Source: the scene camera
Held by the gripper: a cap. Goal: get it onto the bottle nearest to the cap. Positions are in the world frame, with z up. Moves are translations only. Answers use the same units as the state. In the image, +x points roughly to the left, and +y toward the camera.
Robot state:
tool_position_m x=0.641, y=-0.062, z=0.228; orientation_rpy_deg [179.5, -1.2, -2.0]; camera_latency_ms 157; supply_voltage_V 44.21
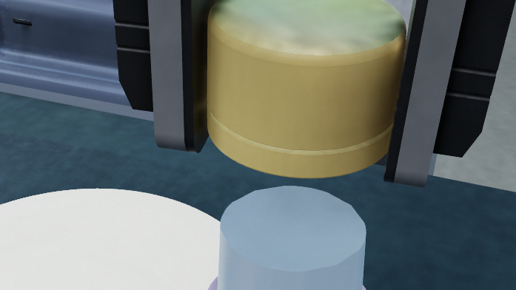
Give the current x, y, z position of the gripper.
x=0.641, y=-0.062, z=0.228
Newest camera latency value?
157 ms
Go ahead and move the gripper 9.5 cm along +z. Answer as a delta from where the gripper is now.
x=0.000, y=0.000, z=0.095
